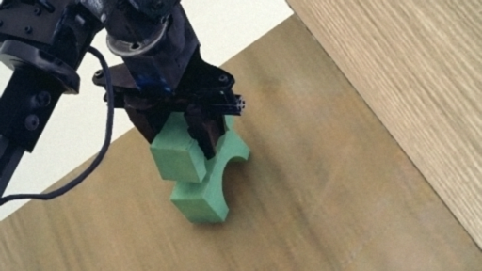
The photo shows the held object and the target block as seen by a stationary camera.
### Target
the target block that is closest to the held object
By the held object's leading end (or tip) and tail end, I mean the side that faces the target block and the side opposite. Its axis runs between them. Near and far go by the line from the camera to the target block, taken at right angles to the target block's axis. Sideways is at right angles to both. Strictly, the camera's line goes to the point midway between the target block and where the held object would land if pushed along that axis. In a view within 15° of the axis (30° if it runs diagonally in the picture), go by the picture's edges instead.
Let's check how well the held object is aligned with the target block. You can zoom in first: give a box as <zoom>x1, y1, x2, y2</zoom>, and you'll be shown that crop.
<zoom>150, 90, 290, 230</zoom>
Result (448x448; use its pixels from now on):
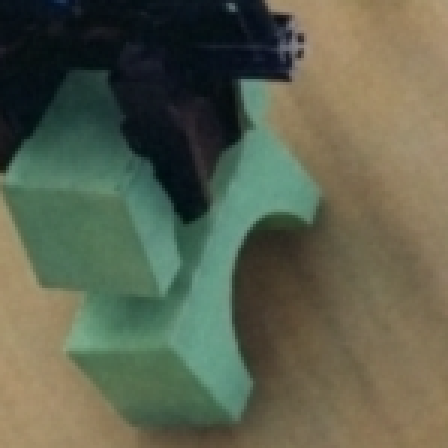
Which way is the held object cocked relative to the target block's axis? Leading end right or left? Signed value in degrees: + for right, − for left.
-14
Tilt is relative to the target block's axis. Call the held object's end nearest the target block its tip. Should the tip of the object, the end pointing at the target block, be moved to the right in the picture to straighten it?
Yes
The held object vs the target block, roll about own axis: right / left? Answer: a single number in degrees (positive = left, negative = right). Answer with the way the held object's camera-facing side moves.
0
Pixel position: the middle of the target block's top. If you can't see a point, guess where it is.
(157, 230)
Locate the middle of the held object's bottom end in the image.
(157, 193)
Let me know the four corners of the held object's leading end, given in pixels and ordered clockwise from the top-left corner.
(151, 92), (272, 100), (163, 300), (39, 288)
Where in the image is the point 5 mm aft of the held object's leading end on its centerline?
(150, 176)
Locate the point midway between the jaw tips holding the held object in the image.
(144, 171)
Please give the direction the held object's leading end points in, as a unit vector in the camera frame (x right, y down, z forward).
[0.27, 0.73, 0.63]
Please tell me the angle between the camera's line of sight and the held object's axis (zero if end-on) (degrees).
51
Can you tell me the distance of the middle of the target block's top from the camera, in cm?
95.2 cm
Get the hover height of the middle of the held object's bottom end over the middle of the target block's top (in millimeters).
8.1
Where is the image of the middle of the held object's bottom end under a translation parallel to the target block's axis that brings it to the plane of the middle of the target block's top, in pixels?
(176, 215)
